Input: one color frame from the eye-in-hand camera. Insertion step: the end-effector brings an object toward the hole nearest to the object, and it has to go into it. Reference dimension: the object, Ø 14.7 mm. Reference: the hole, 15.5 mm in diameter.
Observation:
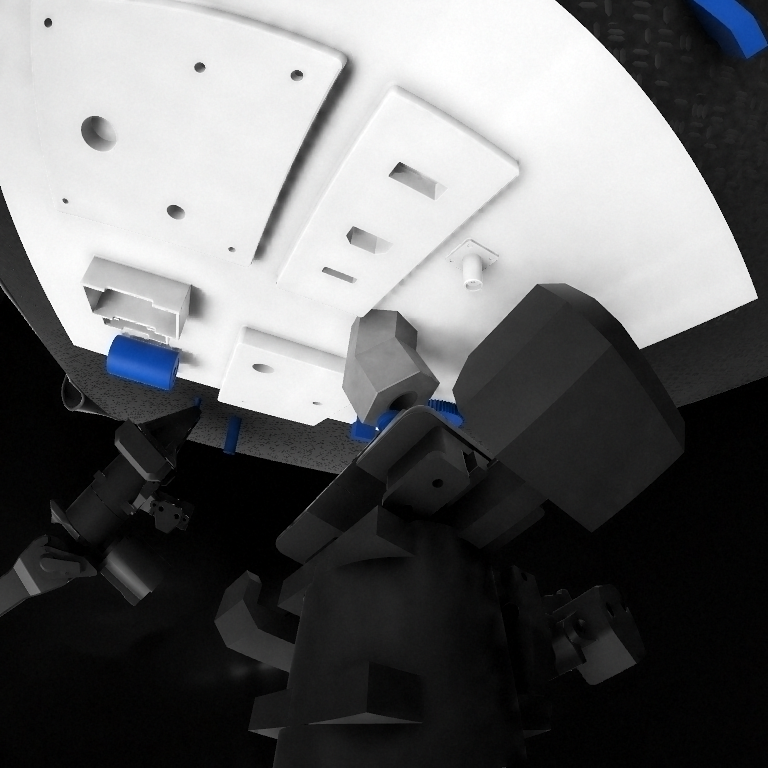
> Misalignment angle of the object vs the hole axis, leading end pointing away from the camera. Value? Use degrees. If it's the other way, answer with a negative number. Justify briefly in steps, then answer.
If it were straight, the object would be seen about 63° from end-on
It's seen about 48° from end-on
Its rear end leans 63 - 48 = 15° toward the camera, so its leading end points away from the camera
Answer: 15
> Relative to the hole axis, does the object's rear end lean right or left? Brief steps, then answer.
Leading end at (390, 420)
10 mm back along its center line: (396, 434)
If it were straight, that would be at (399, 435)
The difference has a component of 2.4 px left
At about 2.02 px/mm, that's 2.4 / 2.02 = 1.2 mm
Its rear end leans asin(1.2 / 10) = 7° that way, so its leading end points right
Answer: Left
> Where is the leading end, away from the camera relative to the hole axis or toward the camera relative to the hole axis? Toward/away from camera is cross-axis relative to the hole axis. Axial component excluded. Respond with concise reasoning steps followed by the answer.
Leading end at (390, 420), hole at (402, 403)
Gap along the axis ≈ 7.1 mm
Pushed straight in, it lands at (383, 409)
Its miss has a component of 4.2 px toward the camera
Scale that way ≈ 0.91 px/mm
Offset = 4.2 / 0.91 = 4.6 mm
Answer: Toward
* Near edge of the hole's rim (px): (398, 397)
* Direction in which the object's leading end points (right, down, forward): [-0.27, -0.63, 0.73]
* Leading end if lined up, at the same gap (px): (408, 413)
